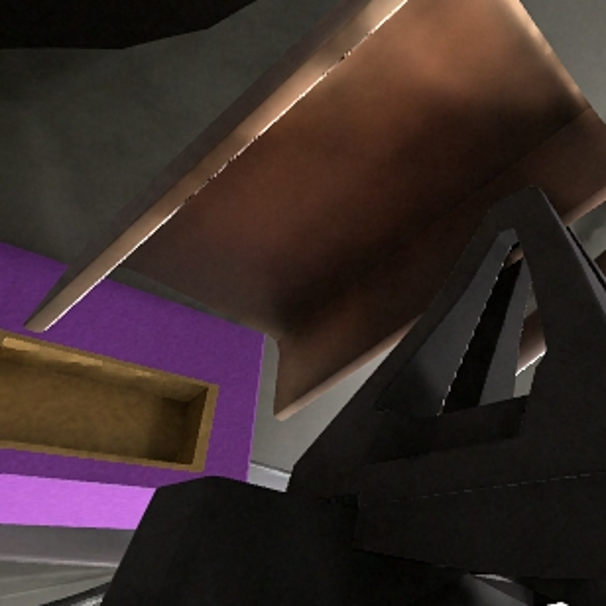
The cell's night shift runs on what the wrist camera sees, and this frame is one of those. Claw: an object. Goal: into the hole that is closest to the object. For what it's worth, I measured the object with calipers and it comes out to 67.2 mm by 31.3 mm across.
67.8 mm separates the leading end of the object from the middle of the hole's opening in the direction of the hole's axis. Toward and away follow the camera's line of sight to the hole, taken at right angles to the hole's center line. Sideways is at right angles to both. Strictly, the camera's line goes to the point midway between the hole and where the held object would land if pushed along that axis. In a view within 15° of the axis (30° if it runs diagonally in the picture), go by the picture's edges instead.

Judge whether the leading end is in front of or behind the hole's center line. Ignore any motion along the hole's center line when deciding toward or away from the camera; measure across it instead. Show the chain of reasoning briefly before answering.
Leading end at (193,333), hole at (105,405)
Gap along the axis ≈ 67.8 mm
Pushed straight in, it lands at (61,445)
Its miss has a component of 59.5 px toward the viewer
Scale that way ≈ 3.48 px/mm
Offset = 59.5 / 3.48 = 17.1 mm
Final answer: in front
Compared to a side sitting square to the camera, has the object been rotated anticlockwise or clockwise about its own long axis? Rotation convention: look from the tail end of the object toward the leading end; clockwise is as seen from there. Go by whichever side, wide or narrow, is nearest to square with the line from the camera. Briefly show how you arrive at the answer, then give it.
Across its leading end, its midline runs from (60,276) to (292,376)
Square to the camera, that would run from (101,246) to (276,412)
So it's rolled about 24° anticlockwise
Final answer: anticlockwise
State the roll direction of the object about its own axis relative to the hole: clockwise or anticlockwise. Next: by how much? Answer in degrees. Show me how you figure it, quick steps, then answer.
Across its leading end, its midline runs from (60,276) to (292,376)
Matched to the hole, that would run from (53,287) to (293,366)
So it's rolled about 6° clockwise
Final answer: 6° clockwise
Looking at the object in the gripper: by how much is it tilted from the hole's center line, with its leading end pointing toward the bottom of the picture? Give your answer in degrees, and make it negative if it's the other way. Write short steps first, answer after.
Leading end at (193,333)
50 mm back along its center line: (314,236)
If it were straight, that would be at (311,233)
The difference has a component of 4.2 px toward the bottom of the picture
At about 3.92 px/mm, that's 4.2 / 3.92 = 1.1 mm
Its tail end leans asin(1.1 / 50) = 1° that way, so its leading end points toward the top of the picture
Final answer: -1
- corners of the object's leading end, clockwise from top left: (92,236), (299,337), (284,421), (20,327)
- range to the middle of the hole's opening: 22.8 cm
